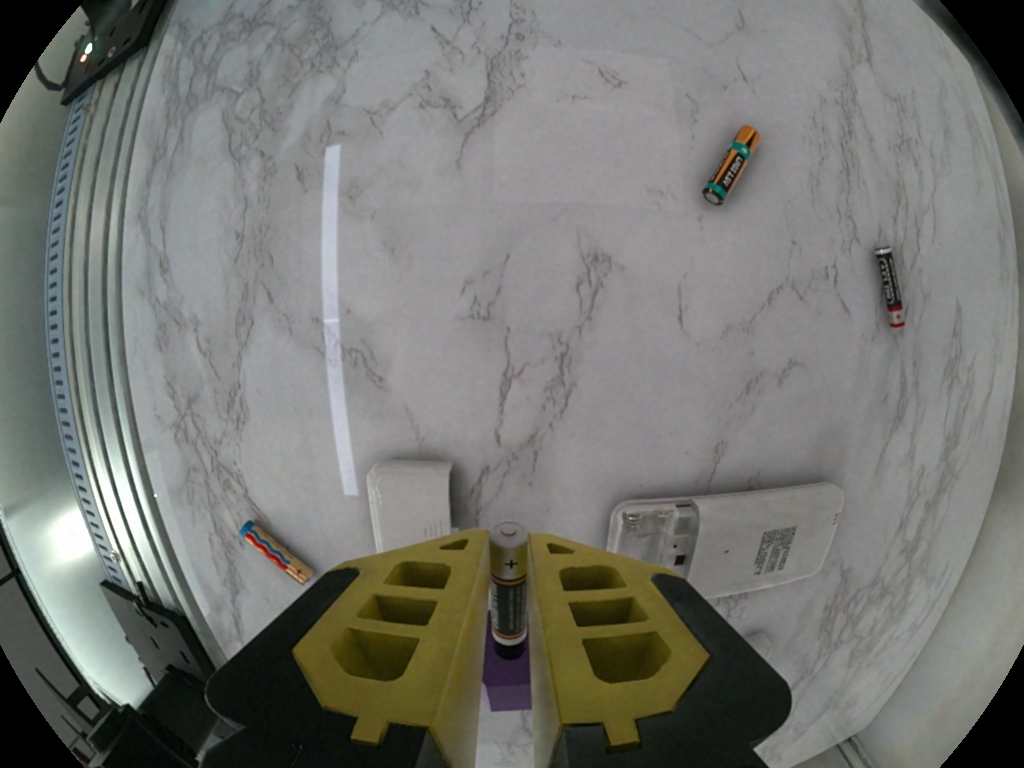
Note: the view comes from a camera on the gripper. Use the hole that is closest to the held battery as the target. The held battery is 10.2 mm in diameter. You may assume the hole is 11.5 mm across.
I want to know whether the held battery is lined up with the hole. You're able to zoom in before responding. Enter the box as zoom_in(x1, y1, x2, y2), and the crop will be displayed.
zoom_in(440, 540, 590, 690)
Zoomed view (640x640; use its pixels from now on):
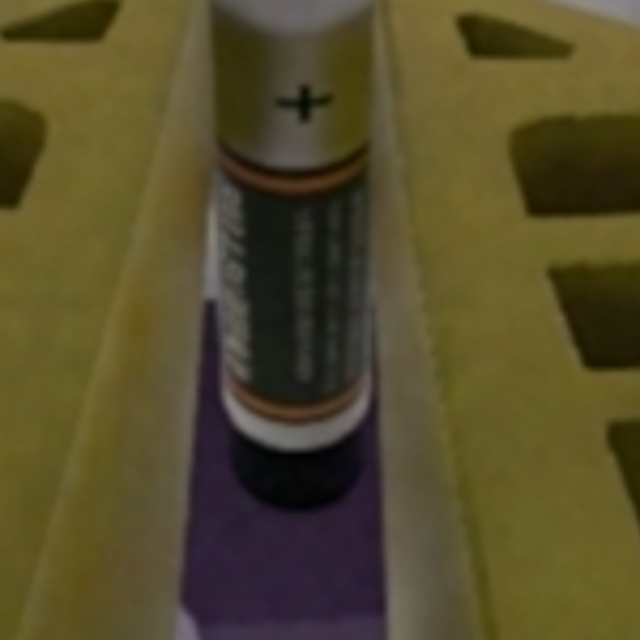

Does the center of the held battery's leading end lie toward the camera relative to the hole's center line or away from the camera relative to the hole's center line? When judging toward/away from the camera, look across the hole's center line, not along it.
toward

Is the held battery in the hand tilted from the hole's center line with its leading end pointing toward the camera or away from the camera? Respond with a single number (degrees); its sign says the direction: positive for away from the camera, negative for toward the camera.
-11
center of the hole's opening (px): (298, 450)
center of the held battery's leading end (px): (296, 395)
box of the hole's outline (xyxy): [228, 390, 368, 512]
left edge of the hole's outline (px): (227, 450)
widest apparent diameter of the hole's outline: 140 px
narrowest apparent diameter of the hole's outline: 121 px
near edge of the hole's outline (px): (298, 512)
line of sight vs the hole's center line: 20 degrees
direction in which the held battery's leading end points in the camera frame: [0.00, 0.93, 0.36]
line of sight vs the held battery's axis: 33 degrees
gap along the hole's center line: 21.1 mm
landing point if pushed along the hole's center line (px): (297, 487)
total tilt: 11 degrees
